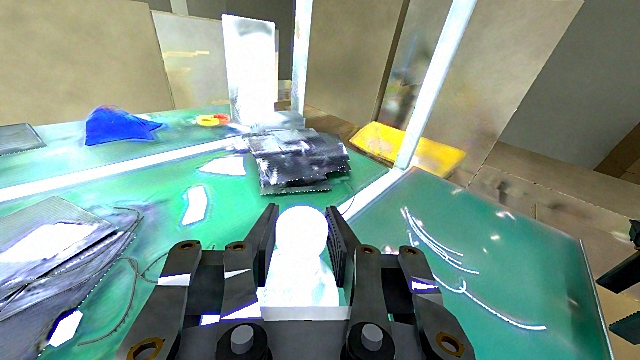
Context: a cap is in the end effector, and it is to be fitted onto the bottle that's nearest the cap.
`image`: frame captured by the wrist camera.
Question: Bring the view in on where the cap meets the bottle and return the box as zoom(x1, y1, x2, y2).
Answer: zoom(250, 190, 350, 290)
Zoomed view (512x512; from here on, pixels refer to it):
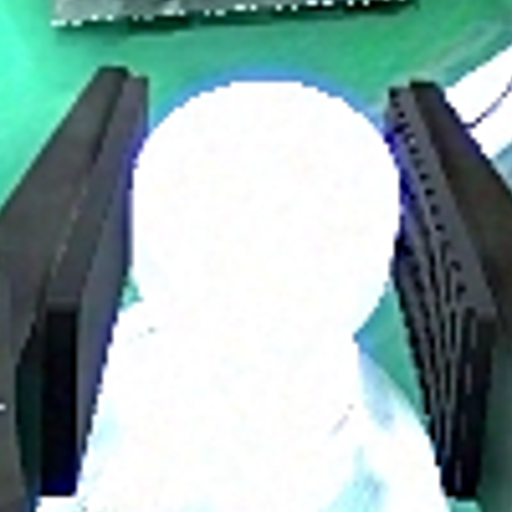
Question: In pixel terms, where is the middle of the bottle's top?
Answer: (262, 361)
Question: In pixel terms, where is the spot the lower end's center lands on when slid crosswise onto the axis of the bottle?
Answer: (277, 250)
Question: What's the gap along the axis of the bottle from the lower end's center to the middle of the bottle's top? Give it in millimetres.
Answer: 25.7 mm
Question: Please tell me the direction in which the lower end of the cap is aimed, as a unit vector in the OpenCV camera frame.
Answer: [-0.11, 0.70, 0.70]
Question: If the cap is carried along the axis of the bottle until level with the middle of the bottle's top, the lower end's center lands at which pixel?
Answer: (248, 359)
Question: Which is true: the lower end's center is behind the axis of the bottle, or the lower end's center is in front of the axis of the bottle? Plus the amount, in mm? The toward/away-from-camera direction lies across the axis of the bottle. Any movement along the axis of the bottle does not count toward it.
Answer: behind, 0.1 mm
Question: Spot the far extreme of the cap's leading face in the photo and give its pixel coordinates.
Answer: (276, 141)
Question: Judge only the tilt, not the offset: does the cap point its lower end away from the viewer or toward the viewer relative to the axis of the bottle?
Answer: away
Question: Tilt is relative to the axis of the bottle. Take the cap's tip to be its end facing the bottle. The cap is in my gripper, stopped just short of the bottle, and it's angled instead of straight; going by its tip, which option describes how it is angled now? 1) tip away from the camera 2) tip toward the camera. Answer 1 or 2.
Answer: 1
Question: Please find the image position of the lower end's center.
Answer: (262, 247)
